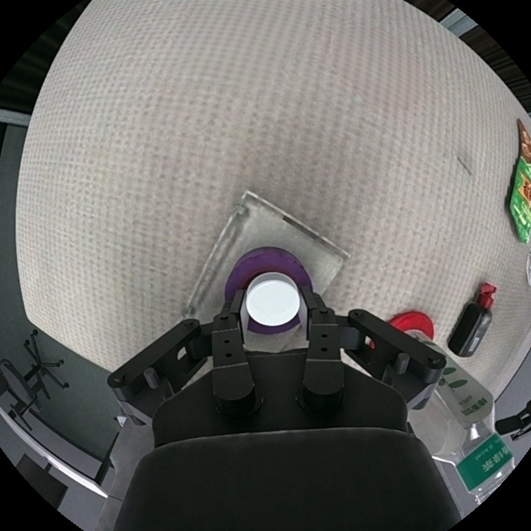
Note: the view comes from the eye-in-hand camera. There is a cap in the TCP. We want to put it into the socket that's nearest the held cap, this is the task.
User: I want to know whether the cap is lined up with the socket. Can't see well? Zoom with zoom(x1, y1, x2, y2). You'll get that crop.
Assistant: zoom(230, 220, 350, 340)
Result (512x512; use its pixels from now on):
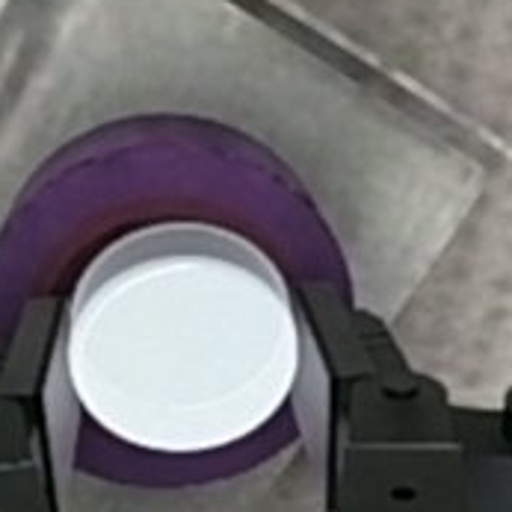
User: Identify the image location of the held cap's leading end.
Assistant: [180, 322]
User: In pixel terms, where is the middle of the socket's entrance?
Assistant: [166, 331]
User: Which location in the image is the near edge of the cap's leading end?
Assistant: [174, 223]
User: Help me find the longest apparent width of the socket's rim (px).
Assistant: 243 px
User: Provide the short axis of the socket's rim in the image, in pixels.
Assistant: 218 px
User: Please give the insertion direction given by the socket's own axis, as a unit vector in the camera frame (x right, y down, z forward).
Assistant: [0.00, -0.28, 0.96]
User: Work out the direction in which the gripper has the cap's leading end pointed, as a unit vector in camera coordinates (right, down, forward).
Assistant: [-0.01, -0.38, 0.92]
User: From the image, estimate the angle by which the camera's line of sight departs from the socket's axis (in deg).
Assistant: 24°
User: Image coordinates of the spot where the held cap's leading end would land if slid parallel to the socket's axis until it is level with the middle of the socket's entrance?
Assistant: [180, 312]
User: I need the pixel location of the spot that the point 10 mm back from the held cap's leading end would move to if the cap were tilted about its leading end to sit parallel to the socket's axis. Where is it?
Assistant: [183, 347]
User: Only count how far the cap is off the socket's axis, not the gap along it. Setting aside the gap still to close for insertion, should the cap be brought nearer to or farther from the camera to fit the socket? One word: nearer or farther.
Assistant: farther
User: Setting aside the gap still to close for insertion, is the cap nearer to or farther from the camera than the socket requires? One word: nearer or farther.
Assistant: nearer
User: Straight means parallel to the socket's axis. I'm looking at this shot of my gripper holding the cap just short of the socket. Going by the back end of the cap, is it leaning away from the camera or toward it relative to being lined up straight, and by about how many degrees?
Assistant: Away from the camera, 6°
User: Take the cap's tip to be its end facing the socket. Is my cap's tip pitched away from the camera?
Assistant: No.
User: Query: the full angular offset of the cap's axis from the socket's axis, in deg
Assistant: 6°
